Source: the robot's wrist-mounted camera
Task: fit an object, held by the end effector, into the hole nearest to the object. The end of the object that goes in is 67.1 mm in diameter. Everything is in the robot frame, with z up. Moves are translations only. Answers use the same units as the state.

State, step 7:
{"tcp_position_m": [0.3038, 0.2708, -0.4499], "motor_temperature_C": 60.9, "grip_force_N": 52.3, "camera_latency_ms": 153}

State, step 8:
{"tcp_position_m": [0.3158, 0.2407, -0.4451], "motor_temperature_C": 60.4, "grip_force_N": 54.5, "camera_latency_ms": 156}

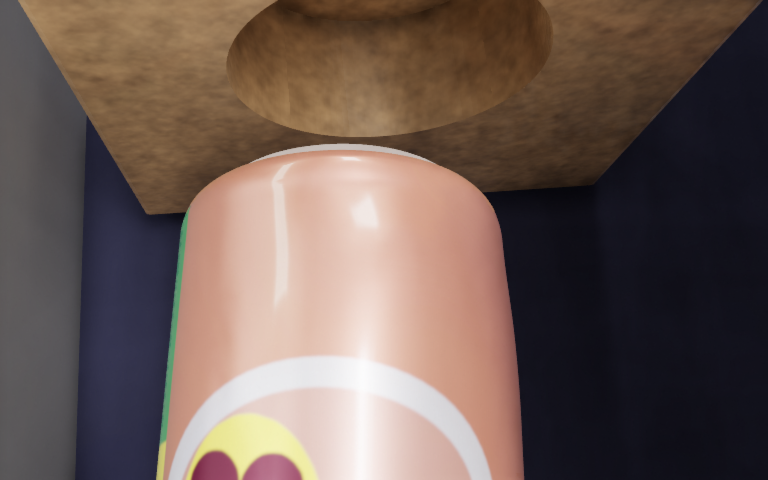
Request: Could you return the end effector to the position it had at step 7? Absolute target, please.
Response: [0.3038, 0.2708, -0.4499]
